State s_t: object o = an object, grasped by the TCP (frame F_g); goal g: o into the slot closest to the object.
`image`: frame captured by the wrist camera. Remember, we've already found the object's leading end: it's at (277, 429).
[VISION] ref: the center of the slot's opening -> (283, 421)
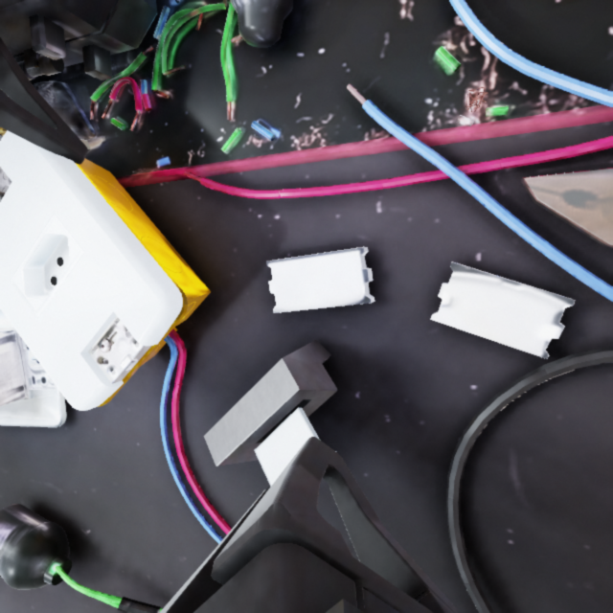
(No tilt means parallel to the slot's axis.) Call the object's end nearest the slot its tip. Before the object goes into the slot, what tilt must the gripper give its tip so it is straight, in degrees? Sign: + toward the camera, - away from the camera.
+5°

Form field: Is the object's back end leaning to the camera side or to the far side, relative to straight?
The back end leans 5° to the camera side.

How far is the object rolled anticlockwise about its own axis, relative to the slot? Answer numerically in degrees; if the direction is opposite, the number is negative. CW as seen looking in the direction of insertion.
-3

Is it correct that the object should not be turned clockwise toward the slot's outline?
Yes

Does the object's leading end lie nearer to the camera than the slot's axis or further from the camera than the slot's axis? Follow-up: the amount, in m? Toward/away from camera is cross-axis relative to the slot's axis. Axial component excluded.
0.0066 m nearer

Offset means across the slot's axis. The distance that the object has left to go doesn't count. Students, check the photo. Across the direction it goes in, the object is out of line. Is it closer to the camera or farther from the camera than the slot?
Closer

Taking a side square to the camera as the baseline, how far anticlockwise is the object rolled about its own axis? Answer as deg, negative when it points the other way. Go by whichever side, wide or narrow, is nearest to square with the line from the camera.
34

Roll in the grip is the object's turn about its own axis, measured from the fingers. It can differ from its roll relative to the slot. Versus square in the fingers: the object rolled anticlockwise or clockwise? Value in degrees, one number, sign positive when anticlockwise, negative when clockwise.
1

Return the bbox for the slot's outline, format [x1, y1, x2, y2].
[255, 399, 311, 443]

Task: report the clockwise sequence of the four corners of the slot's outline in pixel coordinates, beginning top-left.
(255, 443), (303, 399), (311, 399), (265, 442)

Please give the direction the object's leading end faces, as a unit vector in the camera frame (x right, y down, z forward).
[-0.46, -0.68, 0.57]
